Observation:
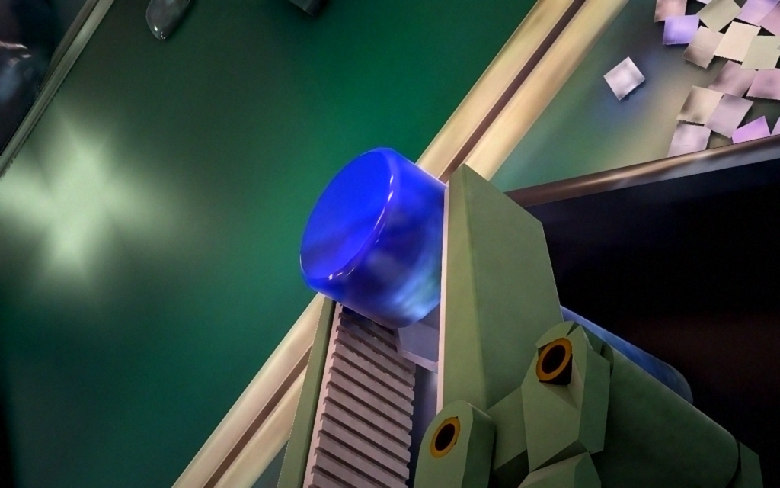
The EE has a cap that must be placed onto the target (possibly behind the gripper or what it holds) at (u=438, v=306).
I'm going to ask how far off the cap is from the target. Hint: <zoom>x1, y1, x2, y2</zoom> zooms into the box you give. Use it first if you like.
<zoom>270, 80, 610, 420</zoom>
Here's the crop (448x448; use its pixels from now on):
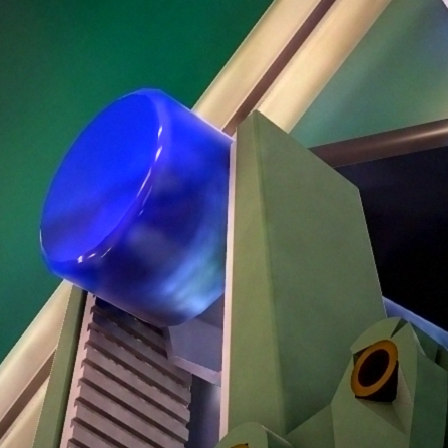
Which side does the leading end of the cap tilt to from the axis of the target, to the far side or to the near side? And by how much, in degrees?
near side, 13°
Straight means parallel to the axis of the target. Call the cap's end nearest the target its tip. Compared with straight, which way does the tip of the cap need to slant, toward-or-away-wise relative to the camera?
Away from the camera
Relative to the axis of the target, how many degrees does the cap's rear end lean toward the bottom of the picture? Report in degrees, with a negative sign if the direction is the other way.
-3
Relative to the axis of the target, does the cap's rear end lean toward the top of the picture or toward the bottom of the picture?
up
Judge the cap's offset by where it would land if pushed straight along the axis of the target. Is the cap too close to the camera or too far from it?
Too far
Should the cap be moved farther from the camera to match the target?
No
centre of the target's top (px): (222, 298)
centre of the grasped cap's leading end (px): (195, 234)
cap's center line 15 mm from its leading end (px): (128, 195)
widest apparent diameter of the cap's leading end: 200 px
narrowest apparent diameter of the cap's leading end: 105 px
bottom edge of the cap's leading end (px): (147, 323)
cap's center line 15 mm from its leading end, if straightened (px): (137, 205)
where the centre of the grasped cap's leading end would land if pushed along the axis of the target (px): (210, 242)
